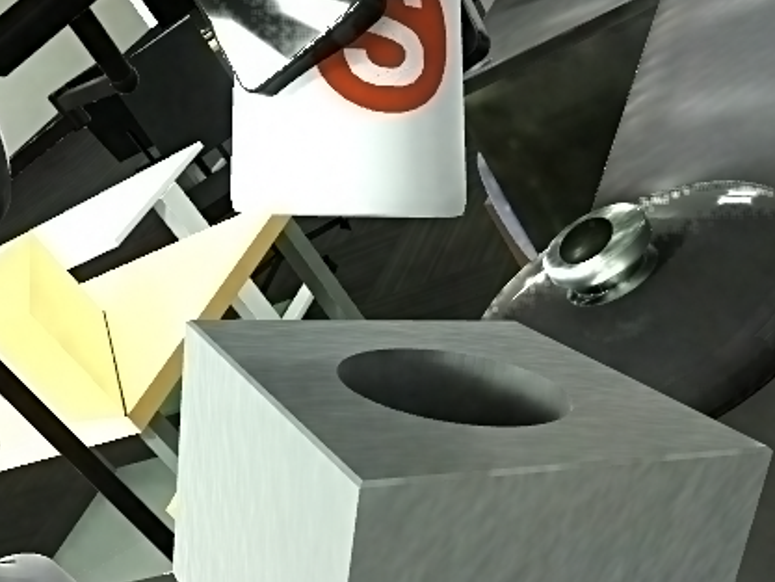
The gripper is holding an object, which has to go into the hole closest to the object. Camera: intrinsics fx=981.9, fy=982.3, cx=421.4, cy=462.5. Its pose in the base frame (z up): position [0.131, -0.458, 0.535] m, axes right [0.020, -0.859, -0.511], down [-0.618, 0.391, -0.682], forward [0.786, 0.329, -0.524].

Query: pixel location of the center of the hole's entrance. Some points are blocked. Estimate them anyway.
(455, 383)
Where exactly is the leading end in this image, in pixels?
(349, 215)
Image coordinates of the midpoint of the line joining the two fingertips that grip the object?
(379, 73)
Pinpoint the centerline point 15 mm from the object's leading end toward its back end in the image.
(349, 111)
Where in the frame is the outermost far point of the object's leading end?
(357, 216)
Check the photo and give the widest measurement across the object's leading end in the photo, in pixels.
231
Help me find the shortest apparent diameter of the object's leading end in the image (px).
3
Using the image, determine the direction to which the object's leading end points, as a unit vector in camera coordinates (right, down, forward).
[-0.02, 0.97, 0.23]
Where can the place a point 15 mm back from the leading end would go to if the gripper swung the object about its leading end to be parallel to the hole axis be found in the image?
(361, 111)
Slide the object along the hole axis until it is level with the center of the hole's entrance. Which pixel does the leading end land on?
(335, 349)
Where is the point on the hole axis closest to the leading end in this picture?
(477, 243)
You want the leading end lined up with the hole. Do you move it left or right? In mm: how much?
19.3 mm right
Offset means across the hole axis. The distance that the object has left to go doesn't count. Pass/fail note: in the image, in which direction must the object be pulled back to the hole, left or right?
Right
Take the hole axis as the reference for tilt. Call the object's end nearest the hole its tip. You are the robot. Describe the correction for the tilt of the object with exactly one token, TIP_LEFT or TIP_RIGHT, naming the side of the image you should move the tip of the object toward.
TIP_LEFT
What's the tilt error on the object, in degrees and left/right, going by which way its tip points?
7° right
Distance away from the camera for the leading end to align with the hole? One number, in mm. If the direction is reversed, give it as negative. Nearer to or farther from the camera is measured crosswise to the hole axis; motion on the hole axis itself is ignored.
-9.7
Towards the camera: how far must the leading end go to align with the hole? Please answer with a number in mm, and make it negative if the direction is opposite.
+9.7
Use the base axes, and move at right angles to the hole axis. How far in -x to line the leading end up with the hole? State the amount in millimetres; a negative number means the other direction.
+9.9
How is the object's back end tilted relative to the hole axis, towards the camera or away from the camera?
Away
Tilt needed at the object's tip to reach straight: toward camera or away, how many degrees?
Away, 8°
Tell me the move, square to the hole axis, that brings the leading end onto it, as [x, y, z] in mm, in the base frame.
[-9.9, -16.6, -9.6]
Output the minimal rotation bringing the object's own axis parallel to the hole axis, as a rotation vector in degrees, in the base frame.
[7, -6, -7]
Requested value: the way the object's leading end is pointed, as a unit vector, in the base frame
[-0.42, 0.47, -0.78]
